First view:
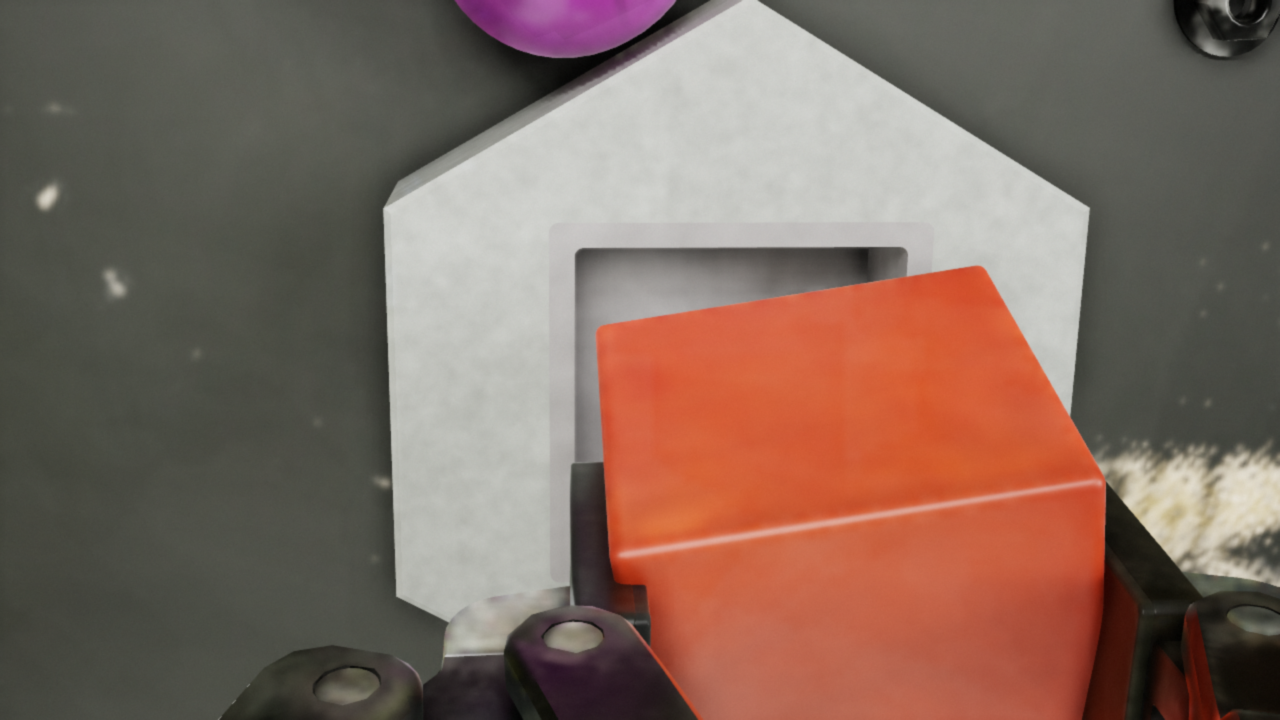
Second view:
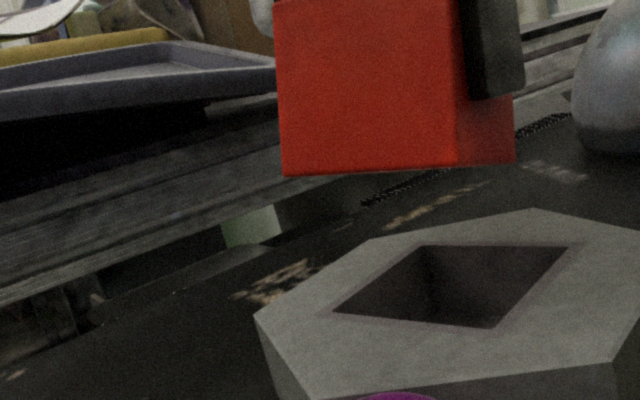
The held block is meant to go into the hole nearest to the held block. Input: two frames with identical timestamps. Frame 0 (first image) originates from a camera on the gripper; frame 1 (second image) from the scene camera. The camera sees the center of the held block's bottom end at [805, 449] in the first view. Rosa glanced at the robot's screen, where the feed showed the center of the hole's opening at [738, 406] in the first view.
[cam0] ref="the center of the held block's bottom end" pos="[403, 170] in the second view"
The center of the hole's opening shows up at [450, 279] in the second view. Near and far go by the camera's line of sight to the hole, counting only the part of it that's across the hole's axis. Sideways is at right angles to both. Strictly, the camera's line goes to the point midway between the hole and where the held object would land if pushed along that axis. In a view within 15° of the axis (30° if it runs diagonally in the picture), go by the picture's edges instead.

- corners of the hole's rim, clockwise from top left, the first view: [574, 247], [908, 246], [889, 553], [574, 559]
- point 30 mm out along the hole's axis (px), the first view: [772, 474]
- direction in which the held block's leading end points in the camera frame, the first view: [-0.06, -0.51, 0.86]
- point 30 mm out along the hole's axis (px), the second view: [426, 175]
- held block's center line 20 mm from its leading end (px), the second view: [399, 94]
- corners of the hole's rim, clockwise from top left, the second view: [330, 311], [421, 245], [569, 246], [492, 329]
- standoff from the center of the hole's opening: 33.1 mm
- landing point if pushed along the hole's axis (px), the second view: [431, 285]
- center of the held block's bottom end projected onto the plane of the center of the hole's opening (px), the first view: [762, 378]
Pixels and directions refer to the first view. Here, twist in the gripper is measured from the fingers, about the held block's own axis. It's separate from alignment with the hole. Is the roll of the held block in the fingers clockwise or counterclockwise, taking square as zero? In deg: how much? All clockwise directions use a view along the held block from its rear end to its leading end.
9° counterclockwise
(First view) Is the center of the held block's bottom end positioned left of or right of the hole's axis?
right
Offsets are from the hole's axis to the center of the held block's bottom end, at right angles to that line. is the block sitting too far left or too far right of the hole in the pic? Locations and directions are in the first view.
too far right
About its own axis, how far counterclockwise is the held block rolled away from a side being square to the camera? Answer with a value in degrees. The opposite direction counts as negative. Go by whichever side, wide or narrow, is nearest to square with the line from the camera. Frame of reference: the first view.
-7
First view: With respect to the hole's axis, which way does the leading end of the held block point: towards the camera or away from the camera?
towards
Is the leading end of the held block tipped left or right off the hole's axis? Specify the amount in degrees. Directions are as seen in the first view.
9° right
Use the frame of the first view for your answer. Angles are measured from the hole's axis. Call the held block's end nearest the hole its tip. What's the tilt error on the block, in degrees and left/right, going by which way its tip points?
9° right
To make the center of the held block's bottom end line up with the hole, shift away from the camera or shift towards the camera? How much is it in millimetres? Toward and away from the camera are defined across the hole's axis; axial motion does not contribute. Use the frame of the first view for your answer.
2.0 mm away
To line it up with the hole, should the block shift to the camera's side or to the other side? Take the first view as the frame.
the other side
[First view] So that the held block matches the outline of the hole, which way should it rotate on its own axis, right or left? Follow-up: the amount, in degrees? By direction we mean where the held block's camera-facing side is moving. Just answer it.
10° right
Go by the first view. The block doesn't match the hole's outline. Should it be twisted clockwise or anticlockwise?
clockwise
